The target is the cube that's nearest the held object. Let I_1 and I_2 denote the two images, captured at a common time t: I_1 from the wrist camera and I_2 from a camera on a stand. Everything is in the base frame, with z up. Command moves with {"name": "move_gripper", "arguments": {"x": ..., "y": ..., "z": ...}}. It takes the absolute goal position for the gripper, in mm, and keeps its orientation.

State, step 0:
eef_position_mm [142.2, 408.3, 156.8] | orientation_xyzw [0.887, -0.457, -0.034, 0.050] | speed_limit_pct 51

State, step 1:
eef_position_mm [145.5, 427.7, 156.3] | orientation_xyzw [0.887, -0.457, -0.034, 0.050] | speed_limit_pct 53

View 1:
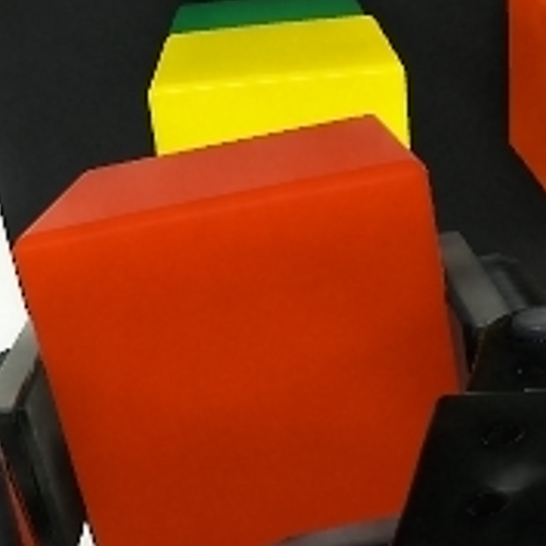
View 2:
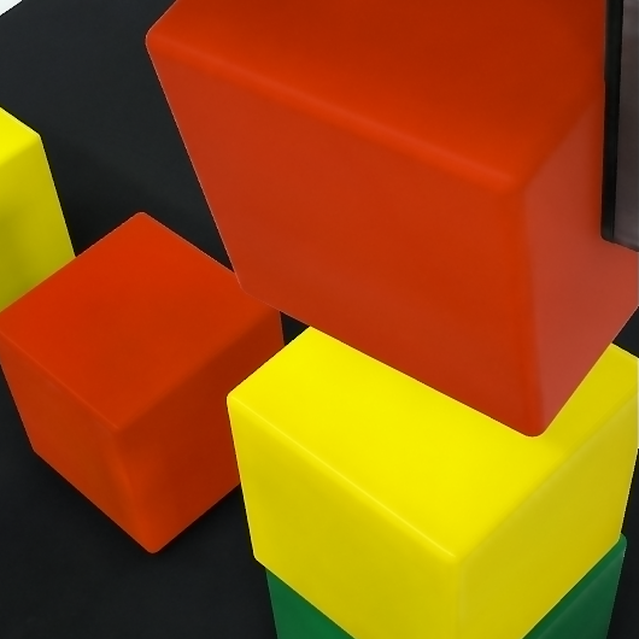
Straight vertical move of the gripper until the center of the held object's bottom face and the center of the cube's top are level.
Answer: {"name": "move_gripper", "arguments": {"x": 145.5, "y": 427.7, "z": 122.3}}

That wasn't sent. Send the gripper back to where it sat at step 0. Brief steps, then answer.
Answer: Now at [145.5, 427.7, 156.3]
Move by [-3.3, -19.4, 0.5]
x: 145.5 - 3.3 = 142.2
y: 427.7 - 19.4 = 408.3
z: 156.3 + 0.5 = 156.8
Final answer: {"name": "move_gripper", "arguments": {"x": 142.2, "y": 408.3, "z": 156.8}}
